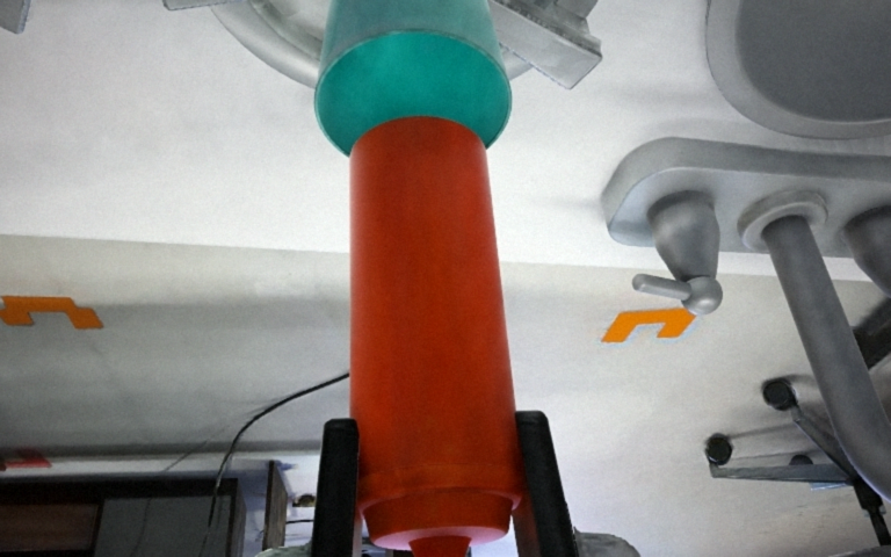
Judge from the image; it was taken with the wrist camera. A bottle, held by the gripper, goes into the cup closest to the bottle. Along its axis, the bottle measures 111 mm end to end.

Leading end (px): (418, 160)
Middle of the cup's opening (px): (413, 110)
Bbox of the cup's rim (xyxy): [318, 33, 507, 172]
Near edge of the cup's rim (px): (409, 32)
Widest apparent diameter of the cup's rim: 190 px
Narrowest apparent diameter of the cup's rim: 139 px
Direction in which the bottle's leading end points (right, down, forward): [-0.07, -0.88, 0.47]
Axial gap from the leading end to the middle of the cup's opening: 5.1 mm
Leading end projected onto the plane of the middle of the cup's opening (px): (417, 145)
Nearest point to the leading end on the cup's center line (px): (414, 125)
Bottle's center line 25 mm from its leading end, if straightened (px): (423, 241)
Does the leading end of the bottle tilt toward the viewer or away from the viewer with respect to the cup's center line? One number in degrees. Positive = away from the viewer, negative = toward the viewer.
-4
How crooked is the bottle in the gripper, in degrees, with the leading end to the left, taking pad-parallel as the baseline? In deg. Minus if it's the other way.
1
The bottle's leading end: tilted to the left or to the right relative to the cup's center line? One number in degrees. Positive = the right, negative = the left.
0
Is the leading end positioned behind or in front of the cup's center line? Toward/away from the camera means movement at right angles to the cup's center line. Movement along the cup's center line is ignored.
Behind
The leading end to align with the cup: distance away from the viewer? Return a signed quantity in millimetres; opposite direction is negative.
-12.5
